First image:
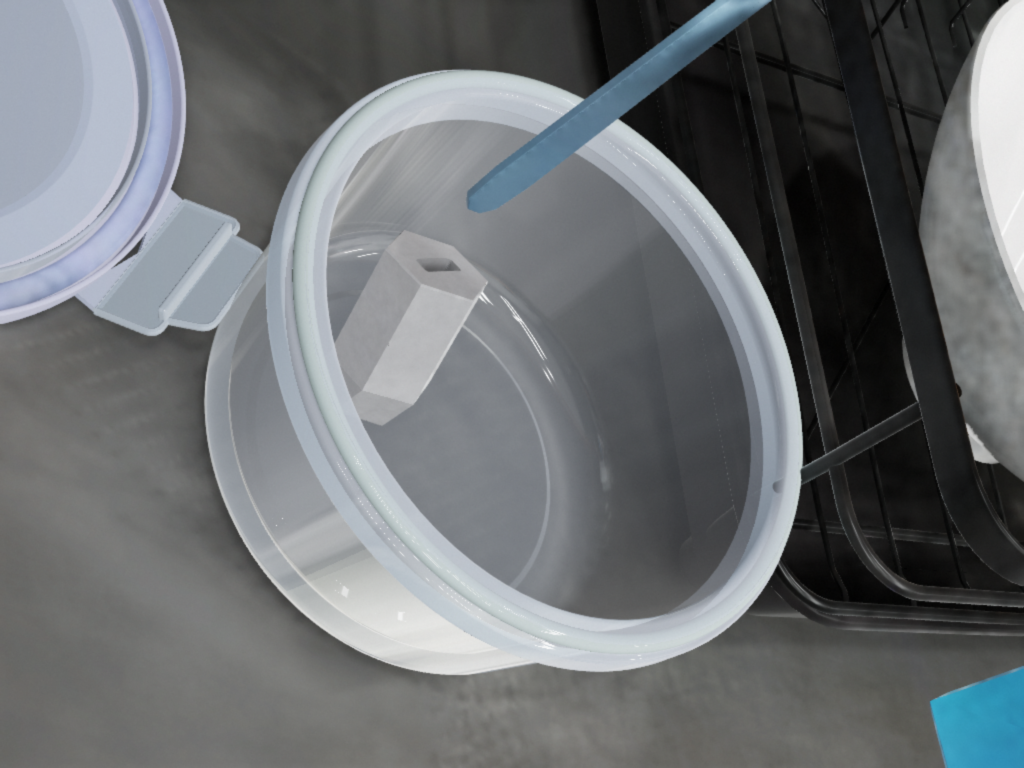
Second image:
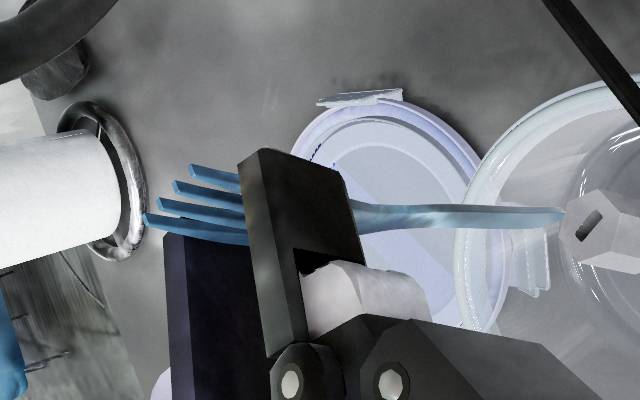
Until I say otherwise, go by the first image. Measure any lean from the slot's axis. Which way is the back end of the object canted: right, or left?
It's canted right.
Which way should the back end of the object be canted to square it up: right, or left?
It should be canted left.
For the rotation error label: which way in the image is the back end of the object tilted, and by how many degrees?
Right, 19°
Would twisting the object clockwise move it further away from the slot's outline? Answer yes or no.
Yes
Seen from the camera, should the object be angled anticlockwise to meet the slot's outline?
Yes
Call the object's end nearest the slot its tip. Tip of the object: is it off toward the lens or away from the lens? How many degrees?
Away from the lens, 7°
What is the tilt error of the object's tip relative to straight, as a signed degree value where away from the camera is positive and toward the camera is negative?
+7°
